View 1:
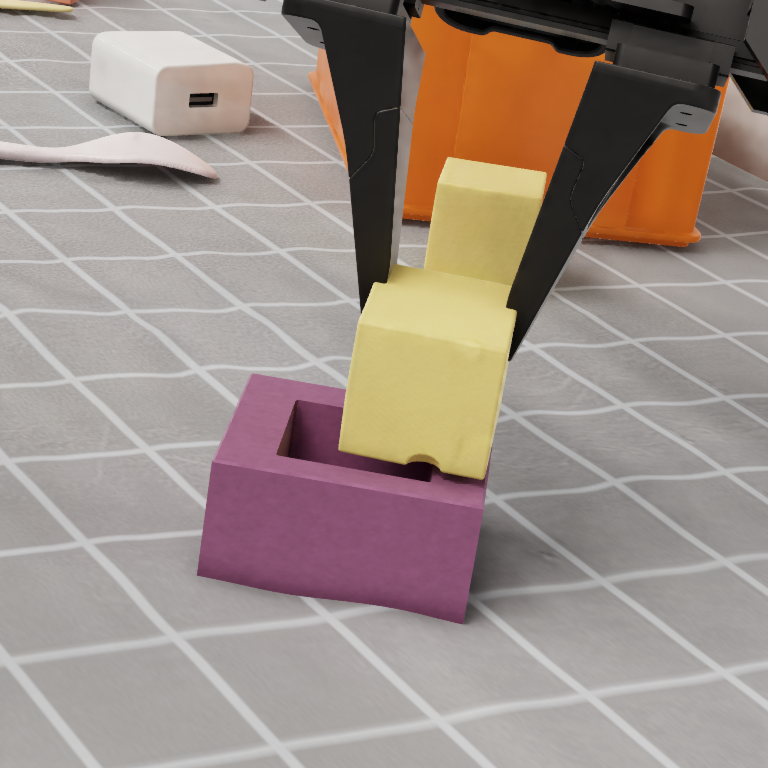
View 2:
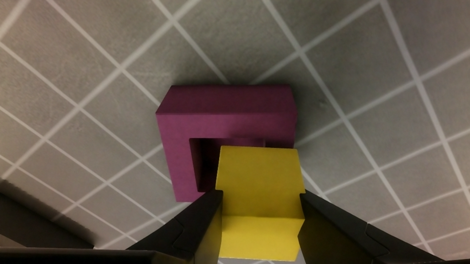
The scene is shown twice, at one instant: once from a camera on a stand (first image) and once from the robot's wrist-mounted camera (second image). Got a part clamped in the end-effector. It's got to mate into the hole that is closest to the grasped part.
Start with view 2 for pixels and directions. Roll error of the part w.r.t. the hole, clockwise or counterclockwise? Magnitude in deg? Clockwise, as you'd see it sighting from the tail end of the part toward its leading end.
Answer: 3 degrees clockwise
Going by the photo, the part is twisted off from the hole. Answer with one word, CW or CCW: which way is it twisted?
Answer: CW
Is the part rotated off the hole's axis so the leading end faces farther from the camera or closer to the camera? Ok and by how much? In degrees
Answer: 6 degrees closer
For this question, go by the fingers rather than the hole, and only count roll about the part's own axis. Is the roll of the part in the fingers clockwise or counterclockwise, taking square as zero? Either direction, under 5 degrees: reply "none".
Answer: none
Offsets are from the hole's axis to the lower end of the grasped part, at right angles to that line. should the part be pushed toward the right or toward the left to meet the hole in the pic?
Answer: toward the left
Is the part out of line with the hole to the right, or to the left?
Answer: right
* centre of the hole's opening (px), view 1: (361, 439)
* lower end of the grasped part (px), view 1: (421, 433)
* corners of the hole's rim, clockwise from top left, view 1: (296, 399), (441, 424), (430, 482), (275, 455)
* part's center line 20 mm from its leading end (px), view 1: (433, 358)
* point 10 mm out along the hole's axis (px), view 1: (367, 400)
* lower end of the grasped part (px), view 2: (256, 172)
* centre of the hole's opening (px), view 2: (229, 167)
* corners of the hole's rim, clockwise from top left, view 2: (188, 137), (266, 138), (264, 193), (197, 192)
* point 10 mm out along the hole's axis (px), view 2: (227, 182)
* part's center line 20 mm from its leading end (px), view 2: (257, 207)
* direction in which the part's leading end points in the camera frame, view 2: [0.05, -0.65, 0.76]
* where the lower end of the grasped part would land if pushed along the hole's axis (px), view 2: (256, 167)
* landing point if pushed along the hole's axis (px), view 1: (418, 448)
